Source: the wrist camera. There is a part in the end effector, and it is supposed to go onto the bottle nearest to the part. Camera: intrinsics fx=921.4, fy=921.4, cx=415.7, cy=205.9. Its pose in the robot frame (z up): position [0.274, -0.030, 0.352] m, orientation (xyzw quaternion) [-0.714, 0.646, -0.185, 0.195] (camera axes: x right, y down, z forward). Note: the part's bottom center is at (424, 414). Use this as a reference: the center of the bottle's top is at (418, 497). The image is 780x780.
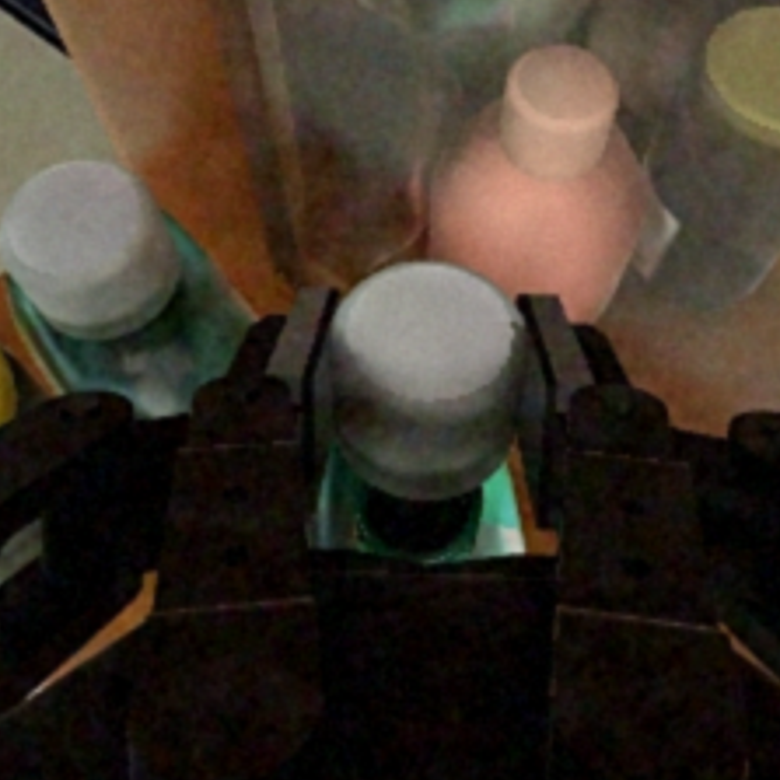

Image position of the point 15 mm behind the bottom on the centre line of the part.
(427, 363)
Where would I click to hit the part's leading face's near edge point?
(419, 500)
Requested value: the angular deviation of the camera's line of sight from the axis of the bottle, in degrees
14°
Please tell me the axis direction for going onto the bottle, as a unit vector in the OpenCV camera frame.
[-0.01, 0.52, 0.86]
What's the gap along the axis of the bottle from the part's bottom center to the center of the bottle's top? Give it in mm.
Hard to tell when looking along the axis: about 0 to 9 mm. A look from the side would settle it.
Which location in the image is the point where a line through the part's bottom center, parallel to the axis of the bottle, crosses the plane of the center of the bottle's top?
(424, 426)
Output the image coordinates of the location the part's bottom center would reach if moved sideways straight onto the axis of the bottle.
(418, 487)
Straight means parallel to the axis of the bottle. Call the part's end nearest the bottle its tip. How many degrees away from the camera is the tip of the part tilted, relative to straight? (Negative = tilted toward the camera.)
-13°
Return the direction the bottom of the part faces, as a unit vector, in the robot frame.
[-0.23, -0.01, -0.97]
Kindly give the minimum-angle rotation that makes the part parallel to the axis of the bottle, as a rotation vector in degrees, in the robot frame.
[0, -13, 0]
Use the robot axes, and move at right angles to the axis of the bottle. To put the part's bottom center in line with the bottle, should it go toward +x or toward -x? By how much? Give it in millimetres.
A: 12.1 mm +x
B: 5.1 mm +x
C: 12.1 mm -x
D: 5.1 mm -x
C
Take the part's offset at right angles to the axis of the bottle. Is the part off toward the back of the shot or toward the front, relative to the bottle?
Toward the back
